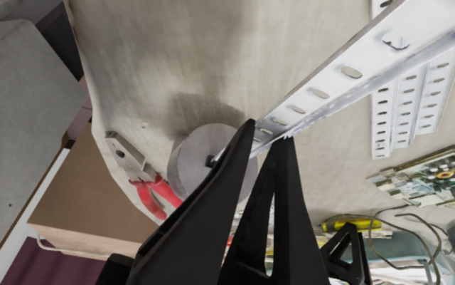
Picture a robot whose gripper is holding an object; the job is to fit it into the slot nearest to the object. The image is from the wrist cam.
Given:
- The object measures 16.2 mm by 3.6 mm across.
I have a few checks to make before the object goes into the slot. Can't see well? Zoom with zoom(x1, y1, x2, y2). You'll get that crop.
zoom(170, 100, 270, 200)
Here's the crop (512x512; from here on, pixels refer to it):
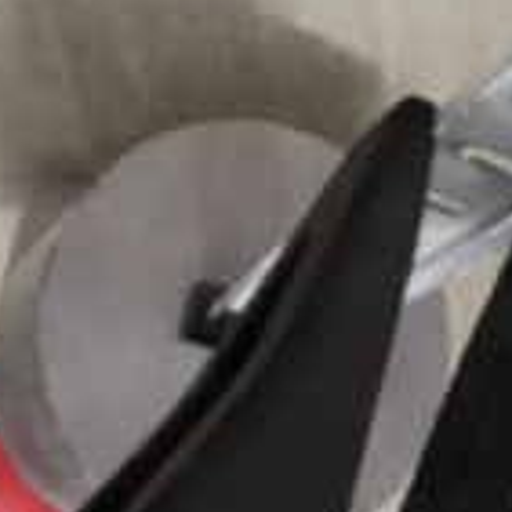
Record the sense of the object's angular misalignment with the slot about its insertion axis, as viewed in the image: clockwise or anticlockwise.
clockwise
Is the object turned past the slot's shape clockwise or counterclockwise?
clockwise
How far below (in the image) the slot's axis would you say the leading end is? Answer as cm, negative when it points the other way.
-0.02
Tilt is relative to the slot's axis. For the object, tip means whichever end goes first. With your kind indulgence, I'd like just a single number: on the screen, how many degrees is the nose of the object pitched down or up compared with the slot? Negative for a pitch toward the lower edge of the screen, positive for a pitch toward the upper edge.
-5°
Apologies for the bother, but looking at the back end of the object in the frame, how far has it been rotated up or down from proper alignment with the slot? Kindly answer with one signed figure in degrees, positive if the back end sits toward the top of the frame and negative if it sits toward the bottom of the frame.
+5°
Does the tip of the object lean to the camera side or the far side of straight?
It leans to the far side, by 2°.
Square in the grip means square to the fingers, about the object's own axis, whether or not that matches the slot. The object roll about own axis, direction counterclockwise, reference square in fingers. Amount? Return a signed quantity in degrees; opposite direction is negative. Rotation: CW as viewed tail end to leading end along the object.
3
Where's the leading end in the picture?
[259, 329]
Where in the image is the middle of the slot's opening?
[257, 331]
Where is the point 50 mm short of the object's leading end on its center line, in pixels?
[379, 246]
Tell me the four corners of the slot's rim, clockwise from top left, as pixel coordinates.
[200, 283], [325, 325], [312, 378], [185, 337]
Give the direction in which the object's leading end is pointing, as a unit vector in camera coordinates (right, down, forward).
[-0.30, 0.27, 0.91]
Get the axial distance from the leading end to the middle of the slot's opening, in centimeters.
0.09 cm
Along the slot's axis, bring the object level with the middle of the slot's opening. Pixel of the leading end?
[257, 330]
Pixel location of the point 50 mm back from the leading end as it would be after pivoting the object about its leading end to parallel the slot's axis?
[405, 281]
